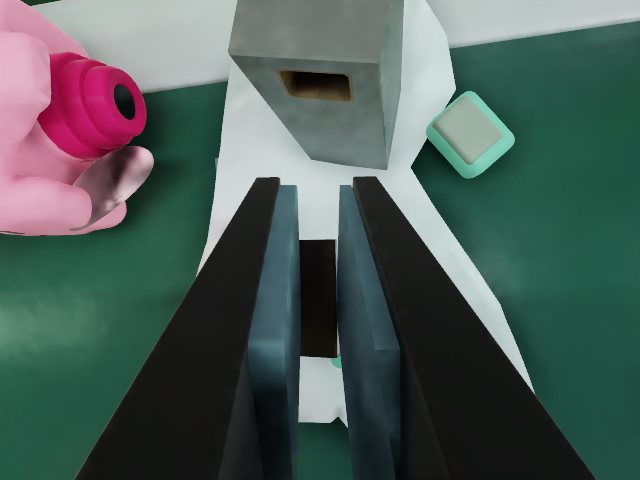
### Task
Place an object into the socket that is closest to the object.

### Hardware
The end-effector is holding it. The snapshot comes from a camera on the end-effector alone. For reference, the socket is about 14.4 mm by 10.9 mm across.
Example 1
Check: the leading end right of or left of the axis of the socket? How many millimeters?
5.2 mm right
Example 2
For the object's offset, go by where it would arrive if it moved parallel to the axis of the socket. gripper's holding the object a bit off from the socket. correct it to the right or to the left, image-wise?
to the left
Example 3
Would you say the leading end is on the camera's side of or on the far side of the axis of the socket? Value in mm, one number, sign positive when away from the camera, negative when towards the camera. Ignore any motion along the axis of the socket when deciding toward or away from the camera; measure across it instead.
0.6
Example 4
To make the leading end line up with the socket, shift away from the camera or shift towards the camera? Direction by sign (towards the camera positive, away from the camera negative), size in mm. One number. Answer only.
0.6
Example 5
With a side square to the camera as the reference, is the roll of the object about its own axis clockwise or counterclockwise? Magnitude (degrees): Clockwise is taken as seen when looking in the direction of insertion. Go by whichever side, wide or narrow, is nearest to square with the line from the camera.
13 degrees counterclockwise
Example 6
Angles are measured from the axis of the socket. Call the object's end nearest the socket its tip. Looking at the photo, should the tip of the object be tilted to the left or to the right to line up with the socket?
To the right.
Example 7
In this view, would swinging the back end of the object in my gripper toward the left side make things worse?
No
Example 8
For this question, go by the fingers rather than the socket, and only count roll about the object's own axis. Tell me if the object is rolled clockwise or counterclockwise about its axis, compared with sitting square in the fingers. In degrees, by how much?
14 degrees counterclockwise
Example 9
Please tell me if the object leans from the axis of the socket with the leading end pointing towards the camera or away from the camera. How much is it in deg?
1 degree towards
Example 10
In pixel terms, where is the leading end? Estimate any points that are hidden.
(315,239)
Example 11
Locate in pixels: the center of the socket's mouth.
(316,86)
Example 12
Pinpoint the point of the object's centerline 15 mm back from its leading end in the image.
(316,313)
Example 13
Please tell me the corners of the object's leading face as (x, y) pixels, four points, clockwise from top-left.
(290,239), (334,239), (339,239), (297,240)
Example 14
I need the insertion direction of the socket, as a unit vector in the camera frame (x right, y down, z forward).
[0.17, -0.98, 0.04]
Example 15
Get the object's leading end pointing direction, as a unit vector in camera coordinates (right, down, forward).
[-0.02, -1.00, 0.01]
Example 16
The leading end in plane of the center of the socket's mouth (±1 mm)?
No
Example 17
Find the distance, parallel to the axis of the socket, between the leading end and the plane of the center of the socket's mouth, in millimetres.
30.7 mm
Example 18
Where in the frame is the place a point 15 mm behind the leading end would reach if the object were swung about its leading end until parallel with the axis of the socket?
(302,313)
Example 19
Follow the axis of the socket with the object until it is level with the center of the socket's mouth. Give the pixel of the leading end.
(341,92)
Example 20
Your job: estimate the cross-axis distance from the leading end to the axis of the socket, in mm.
5.3
